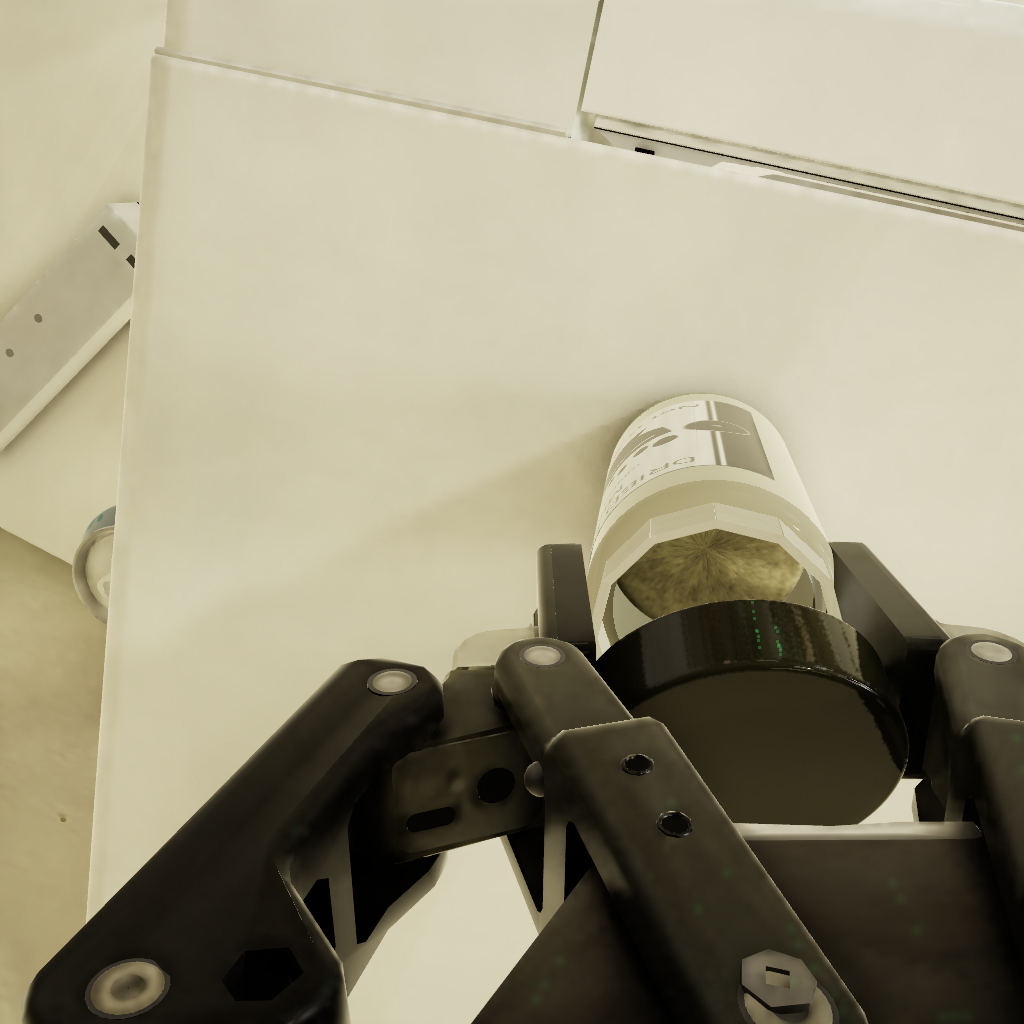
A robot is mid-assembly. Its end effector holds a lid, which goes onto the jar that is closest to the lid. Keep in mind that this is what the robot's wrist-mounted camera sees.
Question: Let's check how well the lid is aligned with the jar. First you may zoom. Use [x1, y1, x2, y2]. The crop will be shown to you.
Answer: [390, 380, 980, 970]
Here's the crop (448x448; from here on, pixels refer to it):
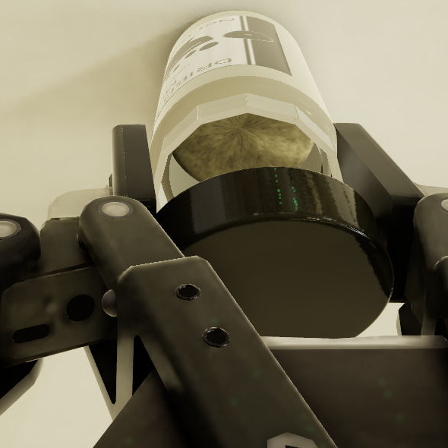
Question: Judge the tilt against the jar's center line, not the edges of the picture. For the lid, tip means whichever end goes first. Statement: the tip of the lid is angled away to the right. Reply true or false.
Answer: false
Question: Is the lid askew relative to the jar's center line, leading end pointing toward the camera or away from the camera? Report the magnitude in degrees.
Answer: Toward, 23 deg
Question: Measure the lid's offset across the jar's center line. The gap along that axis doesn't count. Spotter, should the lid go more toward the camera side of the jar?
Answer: Yes
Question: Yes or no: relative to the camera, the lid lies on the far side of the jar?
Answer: Yes
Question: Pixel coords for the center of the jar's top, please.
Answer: [246, 197]
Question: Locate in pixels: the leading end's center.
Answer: [256, 249]
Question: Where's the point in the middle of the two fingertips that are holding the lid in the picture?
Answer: [231, 159]
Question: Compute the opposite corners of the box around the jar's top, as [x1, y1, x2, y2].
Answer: [152, 107, 345, 280]
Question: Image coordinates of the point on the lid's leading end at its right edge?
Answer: [376, 233]
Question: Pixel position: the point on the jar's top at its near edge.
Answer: [237, 107]
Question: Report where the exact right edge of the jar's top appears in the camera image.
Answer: [346, 189]
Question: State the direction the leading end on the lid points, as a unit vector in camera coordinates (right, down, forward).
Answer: [0.00, -0.64, 0.77]
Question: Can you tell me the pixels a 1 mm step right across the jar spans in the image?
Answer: 5.0
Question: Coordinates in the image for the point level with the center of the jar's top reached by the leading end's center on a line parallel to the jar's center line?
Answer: [253, 223]
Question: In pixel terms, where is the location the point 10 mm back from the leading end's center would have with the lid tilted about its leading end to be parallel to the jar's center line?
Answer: [259, 276]
